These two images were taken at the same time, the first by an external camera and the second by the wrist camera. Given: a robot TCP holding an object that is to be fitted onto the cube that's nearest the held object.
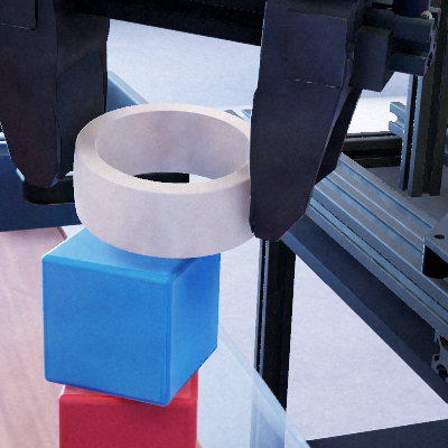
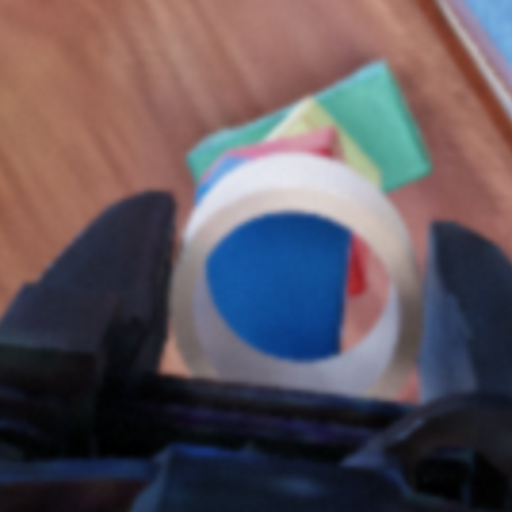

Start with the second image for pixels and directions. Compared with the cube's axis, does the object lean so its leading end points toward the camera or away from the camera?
toward
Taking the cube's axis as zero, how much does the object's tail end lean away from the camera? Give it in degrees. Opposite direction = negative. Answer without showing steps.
7
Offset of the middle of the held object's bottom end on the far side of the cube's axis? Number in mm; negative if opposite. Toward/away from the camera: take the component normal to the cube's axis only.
-6
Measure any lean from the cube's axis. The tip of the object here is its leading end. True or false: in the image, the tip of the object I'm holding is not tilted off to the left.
False
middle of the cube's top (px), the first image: [134, 241]
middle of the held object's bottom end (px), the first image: [171, 208]
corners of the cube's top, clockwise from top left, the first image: [38, 254], [103, 209], [224, 229], [169, 278]
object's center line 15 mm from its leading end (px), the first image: [173, 144]
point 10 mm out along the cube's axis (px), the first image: [134, 196]
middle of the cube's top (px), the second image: [265, 282]
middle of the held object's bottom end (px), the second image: [298, 269]
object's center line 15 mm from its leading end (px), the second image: [295, 313]
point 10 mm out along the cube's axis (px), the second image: [258, 301]
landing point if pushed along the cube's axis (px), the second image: [301, 257]
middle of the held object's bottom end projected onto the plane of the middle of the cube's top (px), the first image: [170, 238]
